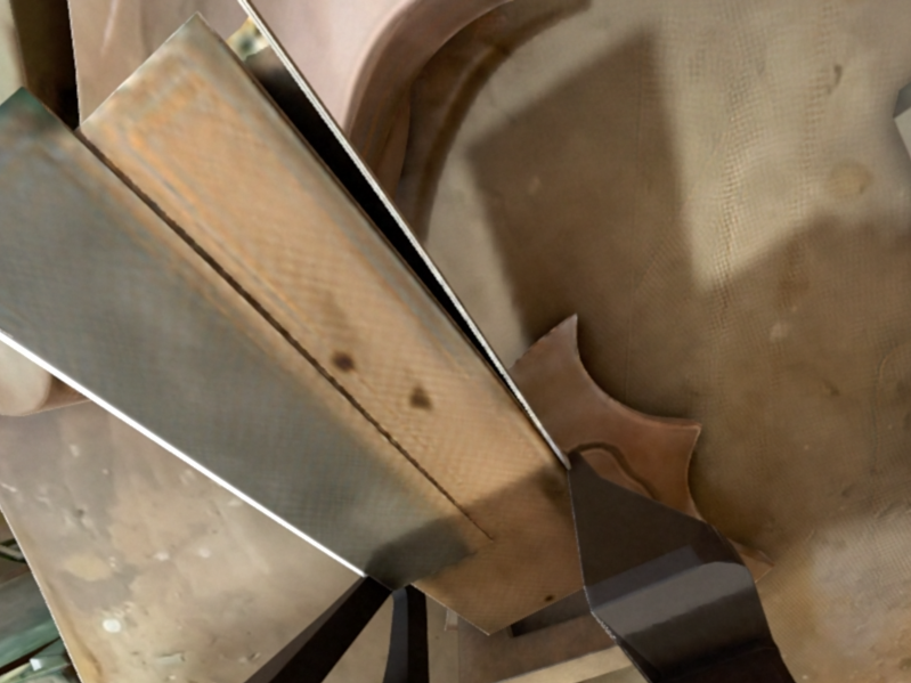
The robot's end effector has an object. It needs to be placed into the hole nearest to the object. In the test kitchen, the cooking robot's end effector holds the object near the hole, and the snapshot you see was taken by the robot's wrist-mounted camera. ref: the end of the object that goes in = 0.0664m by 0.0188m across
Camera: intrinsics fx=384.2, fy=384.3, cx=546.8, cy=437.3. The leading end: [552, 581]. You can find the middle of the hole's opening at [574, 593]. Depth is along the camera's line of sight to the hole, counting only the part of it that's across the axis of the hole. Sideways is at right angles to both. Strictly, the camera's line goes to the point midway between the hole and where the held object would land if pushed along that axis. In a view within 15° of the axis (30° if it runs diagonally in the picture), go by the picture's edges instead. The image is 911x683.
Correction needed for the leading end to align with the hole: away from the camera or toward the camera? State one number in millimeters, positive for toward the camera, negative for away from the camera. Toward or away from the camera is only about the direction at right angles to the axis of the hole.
-1.2

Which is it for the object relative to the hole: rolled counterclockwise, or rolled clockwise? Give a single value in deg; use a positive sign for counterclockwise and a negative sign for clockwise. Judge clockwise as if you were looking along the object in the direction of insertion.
1

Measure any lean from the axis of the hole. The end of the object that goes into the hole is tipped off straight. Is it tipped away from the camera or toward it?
toward
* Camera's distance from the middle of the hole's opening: 17.6 cm
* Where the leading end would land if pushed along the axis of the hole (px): [563, 602]

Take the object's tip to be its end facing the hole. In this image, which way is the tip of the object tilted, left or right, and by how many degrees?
Right, 12 degrees

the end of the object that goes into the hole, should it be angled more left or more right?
left
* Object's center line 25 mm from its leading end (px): [517, 548]
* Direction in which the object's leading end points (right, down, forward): [0.49, 0.67, 0.55]
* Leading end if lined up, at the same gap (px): [564, 571]
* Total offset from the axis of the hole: 6.1 mm
